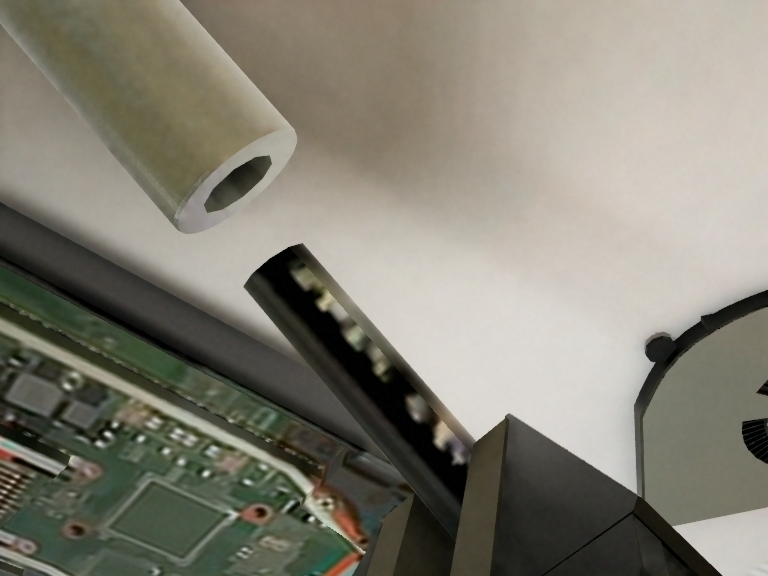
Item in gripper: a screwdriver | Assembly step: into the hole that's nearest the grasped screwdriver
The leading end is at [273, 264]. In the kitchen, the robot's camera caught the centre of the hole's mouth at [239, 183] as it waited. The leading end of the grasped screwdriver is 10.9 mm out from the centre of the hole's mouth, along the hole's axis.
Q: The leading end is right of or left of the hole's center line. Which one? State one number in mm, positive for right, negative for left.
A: -4
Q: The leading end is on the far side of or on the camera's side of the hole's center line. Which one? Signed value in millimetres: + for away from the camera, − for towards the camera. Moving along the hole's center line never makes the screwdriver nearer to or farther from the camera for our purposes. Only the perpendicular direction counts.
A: 3
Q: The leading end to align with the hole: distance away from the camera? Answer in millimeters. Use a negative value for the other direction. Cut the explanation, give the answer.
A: -3
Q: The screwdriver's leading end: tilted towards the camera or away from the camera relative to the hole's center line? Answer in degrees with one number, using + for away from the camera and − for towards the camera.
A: -1
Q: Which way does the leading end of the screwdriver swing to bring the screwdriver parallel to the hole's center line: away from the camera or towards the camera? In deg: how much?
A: away, 1°
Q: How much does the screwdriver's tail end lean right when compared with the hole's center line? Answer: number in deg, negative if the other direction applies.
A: 0
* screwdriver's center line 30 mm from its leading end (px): [421, 436]
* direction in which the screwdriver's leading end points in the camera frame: [-0.66, -0.75, 0.09]
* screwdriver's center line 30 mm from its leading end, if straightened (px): [421, 435]
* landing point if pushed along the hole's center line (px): [221, 205]
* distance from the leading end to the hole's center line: 4 mm
